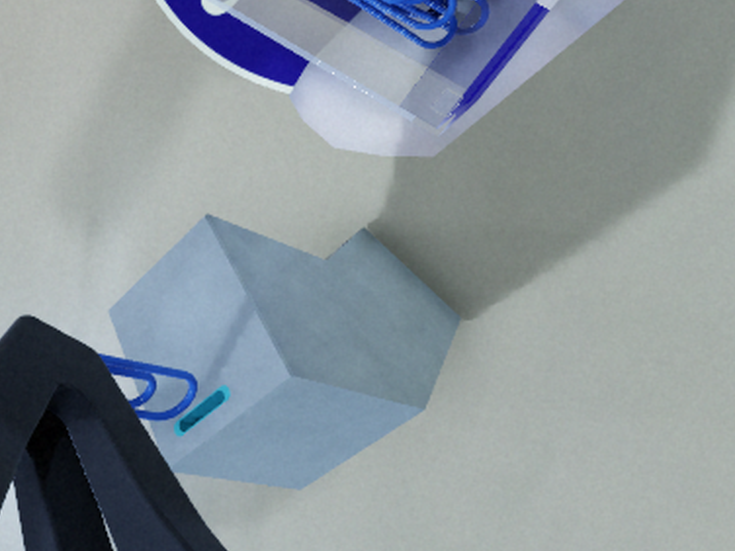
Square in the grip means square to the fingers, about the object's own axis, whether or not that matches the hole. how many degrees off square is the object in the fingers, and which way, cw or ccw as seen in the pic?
13.9° ccw
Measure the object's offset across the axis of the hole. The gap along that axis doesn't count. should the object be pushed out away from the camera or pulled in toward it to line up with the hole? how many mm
pulled in toward the camera, 0.8 mm
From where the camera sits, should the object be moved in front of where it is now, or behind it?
in front
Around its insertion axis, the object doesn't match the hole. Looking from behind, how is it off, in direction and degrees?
Counter-clockwise by 17.4°
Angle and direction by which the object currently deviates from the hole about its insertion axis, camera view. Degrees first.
17.4° counterclockwise
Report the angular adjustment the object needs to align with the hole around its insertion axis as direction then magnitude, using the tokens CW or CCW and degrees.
CW 17.4
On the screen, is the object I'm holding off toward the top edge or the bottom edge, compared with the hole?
top
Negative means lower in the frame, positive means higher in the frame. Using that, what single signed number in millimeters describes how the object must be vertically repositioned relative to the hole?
-1.7 mm
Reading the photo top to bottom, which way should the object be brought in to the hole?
Toward the bottom
